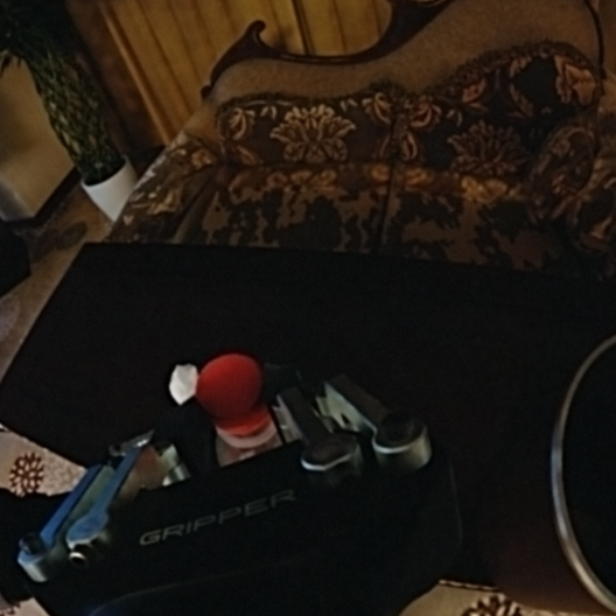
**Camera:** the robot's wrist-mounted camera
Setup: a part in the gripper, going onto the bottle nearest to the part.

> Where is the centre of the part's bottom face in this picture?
(239, 400)

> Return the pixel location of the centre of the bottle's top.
(247, 413)

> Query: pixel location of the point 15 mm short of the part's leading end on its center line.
(230, 387)

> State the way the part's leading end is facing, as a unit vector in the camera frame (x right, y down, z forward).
[0.29, 0.53, 0.80]

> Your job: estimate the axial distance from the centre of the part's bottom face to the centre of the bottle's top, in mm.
13.3 mm

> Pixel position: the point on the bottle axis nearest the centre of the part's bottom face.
(239, 401)

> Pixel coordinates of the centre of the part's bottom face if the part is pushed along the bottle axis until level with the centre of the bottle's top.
(247, 412)

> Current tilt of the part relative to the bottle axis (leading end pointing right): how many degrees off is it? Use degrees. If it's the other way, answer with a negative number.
-2

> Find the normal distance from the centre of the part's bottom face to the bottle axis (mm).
0.6 mm
